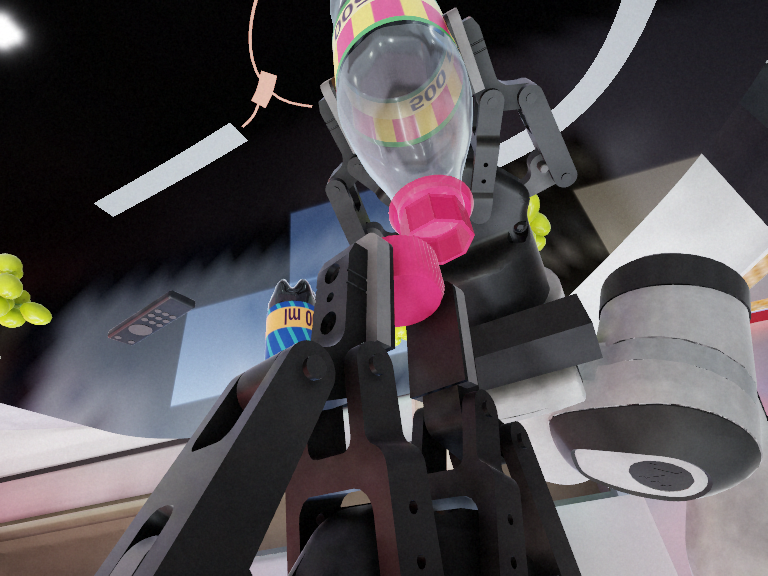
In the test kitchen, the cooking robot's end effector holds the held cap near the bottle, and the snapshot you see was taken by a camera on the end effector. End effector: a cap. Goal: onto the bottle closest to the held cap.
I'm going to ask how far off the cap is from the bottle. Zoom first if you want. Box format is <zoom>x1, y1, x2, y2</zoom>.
<zoom>280, 180, 510, 410</zoom>
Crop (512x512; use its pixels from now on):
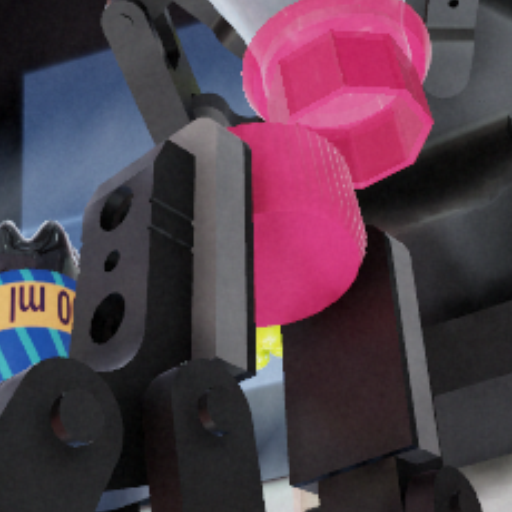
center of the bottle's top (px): (354, 141)
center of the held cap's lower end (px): (253, 194)
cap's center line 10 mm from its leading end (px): (262, 242)
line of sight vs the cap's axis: 47 degrees
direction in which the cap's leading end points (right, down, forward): [-0.11, -0.76, 0.64]
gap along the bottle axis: 6 mm
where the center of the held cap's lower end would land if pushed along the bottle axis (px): (249, 167)
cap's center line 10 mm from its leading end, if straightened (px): (262, 245)

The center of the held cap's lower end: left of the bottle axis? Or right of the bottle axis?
left

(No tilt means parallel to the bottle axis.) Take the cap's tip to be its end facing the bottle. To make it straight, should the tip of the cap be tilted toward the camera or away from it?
The tip should be tilted 4° toward the camera.

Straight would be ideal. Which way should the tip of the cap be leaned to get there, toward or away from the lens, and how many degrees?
Toward the lens, 4°
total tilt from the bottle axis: 4 degrees
